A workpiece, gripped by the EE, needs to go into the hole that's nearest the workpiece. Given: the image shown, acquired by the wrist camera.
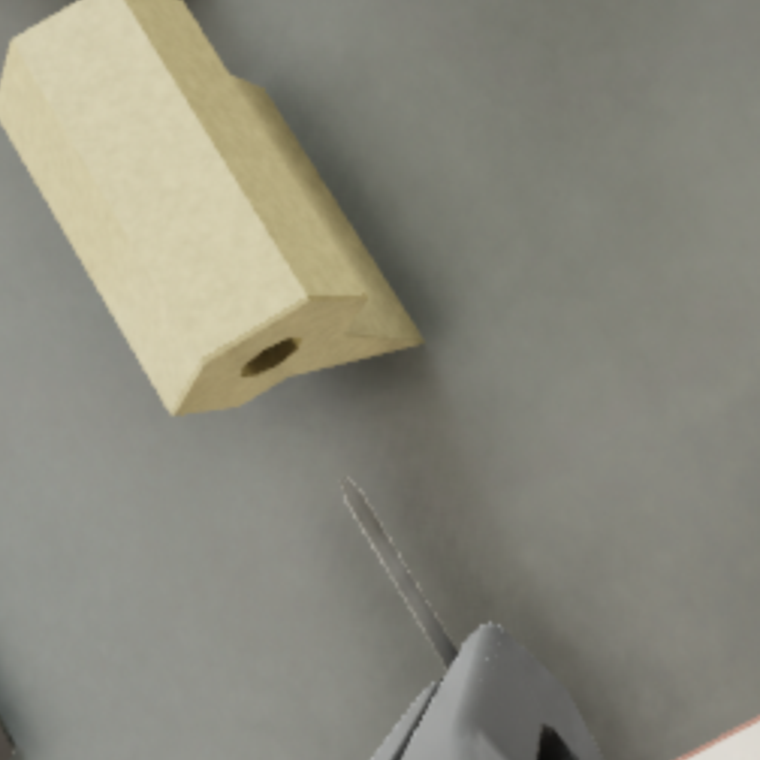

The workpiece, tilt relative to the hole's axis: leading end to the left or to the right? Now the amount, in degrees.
0 deg
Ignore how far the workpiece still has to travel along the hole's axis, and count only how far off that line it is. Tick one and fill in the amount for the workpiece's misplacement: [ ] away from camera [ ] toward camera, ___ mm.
Away from camera, 8.9 mm
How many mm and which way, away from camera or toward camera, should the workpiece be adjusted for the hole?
8.9 mm toward the camera.
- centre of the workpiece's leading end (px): (341, 476)
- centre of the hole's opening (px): (271, 357)
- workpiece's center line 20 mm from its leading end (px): (429, 622)
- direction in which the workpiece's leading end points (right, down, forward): [-0.51, -0.83, 0.23]
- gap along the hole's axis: 14.5 mm
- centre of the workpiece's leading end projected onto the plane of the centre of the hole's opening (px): (280, 375)
